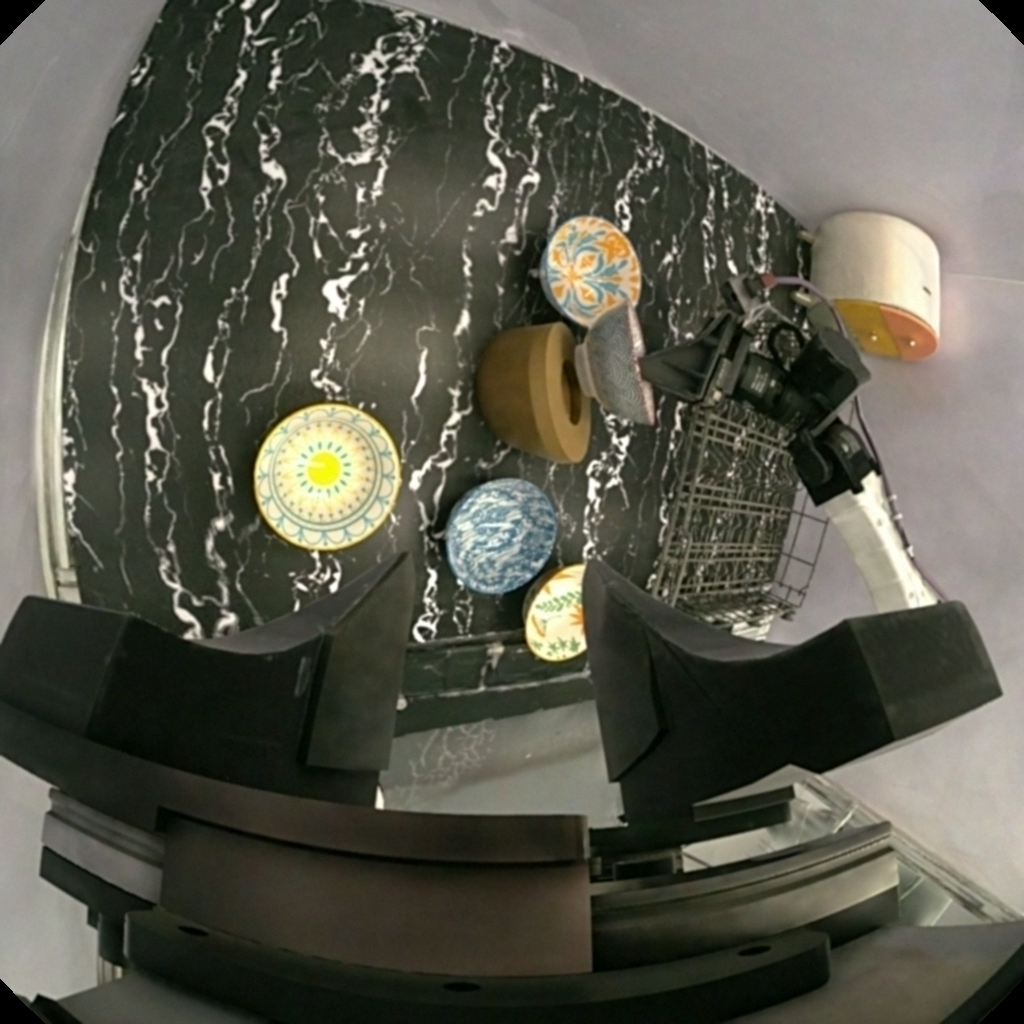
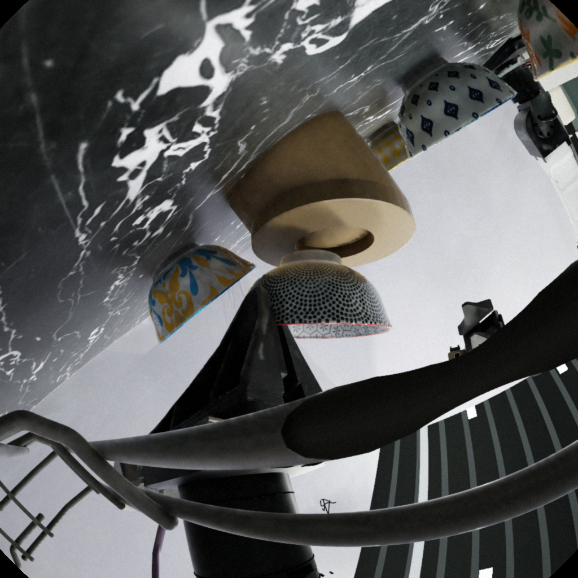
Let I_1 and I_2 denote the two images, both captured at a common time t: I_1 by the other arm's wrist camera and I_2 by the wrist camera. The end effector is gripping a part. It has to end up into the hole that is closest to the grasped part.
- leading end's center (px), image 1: [582, 371]
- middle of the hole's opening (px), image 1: [571, 391]
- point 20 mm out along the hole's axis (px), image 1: [592, 389]
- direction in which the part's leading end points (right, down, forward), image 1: [-0.92, 0.10, 0.38]
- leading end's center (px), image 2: [311, 260]
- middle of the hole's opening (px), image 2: [335, 245]
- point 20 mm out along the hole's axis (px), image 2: [338, 268]
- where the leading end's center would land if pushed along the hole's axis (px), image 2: [310, 249]
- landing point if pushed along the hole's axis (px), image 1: [572, 372]
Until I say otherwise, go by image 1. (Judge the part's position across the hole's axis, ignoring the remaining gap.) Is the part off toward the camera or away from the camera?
away from the camera
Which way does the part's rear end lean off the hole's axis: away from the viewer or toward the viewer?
away
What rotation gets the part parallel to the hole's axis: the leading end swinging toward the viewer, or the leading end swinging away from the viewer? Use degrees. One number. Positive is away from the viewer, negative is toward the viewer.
3.0
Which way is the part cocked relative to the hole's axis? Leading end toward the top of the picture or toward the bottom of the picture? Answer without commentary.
down
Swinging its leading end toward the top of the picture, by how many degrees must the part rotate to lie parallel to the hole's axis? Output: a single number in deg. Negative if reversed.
3.2
